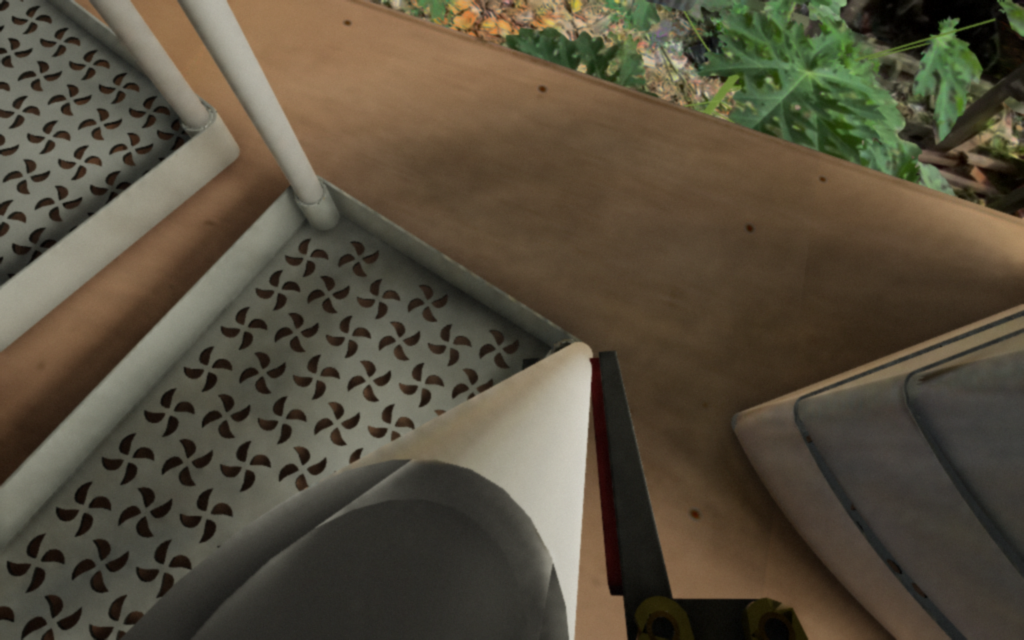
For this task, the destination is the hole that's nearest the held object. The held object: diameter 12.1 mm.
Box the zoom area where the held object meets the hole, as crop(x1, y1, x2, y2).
crop(540, 320, 640, 420)
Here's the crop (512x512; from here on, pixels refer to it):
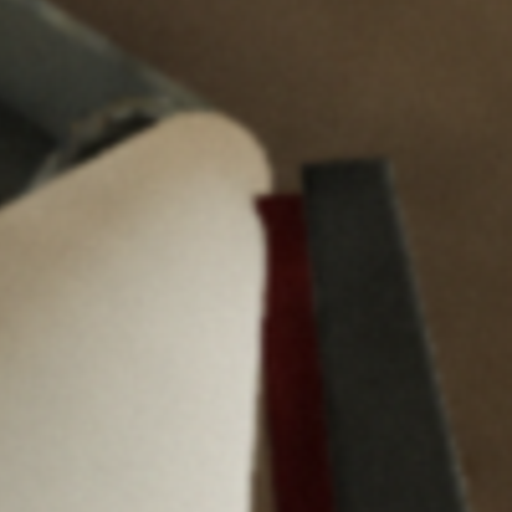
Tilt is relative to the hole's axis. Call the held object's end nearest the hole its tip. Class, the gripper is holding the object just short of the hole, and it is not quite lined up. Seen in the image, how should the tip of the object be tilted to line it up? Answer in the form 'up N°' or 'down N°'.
down 16°
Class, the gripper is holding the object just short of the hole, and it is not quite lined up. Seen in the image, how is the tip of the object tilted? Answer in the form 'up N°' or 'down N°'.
up 16°
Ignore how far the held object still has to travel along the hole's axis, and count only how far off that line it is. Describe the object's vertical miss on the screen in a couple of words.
Too far down
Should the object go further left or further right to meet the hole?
left
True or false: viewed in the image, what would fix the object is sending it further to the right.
False
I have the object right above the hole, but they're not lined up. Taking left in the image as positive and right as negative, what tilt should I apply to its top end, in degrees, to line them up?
-15°
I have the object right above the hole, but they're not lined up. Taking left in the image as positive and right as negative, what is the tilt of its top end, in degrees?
15°
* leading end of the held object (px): x=198, y=182
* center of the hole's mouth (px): x=143, y=179
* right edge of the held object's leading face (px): x=270, y=185
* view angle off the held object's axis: 4 degrees
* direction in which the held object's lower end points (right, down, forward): [0.17, 0.02, 0.98]
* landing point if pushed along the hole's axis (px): x=171, y=209
